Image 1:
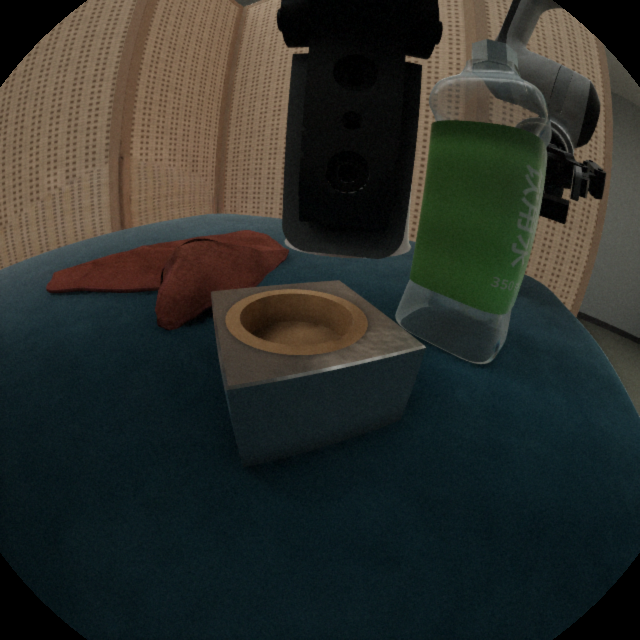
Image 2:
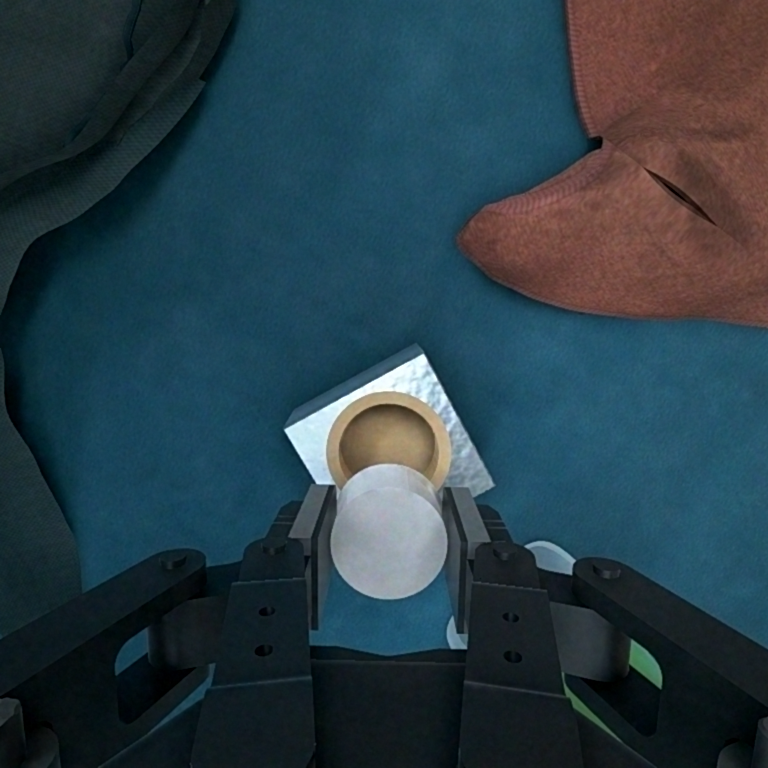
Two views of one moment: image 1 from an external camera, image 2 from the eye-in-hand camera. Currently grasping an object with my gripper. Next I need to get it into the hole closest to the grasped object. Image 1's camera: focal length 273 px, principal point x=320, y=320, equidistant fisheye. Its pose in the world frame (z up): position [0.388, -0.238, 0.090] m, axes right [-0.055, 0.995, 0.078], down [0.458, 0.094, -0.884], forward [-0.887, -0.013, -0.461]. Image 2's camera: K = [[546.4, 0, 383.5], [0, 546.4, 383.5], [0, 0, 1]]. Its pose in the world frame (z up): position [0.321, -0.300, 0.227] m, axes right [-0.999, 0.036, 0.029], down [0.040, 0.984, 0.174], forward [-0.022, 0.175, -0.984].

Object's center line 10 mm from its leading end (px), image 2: x=389, y=531
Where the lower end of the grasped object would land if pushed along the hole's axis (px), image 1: x=338, y=320
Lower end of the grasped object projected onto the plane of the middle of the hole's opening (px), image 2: x=387, y=489
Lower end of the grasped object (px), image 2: x=389, y=518
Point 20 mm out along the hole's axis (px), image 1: x=300, y=248
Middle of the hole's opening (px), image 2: x=388, y=453
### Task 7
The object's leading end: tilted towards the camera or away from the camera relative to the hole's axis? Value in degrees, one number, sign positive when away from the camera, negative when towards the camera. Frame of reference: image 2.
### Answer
4
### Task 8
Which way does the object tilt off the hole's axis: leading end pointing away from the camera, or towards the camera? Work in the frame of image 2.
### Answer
Away
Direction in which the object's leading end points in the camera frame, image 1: [0.00, 0.86, 0.50]
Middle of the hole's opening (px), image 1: x=297, y=314
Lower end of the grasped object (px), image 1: x=348, y=240
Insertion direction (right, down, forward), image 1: [-0.08, 0.88, 0.46]
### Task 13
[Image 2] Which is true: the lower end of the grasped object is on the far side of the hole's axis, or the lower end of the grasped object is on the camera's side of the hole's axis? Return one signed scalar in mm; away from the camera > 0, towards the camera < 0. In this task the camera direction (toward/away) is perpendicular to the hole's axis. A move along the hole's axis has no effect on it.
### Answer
12.3
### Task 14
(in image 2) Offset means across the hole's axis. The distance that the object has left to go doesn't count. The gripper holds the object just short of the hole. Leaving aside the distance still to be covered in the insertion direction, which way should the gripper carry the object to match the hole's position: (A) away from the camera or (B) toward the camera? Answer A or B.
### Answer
B
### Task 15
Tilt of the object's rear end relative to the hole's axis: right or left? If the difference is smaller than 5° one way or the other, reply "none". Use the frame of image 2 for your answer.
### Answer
none
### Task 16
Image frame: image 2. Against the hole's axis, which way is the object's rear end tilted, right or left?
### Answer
Left
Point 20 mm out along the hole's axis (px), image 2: x=391, y=473
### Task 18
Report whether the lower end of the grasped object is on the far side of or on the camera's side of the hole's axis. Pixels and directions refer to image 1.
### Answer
Camera's side
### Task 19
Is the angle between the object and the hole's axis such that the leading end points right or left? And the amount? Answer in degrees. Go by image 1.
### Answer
4° right
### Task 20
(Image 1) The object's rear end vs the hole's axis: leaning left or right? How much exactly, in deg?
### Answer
4° left
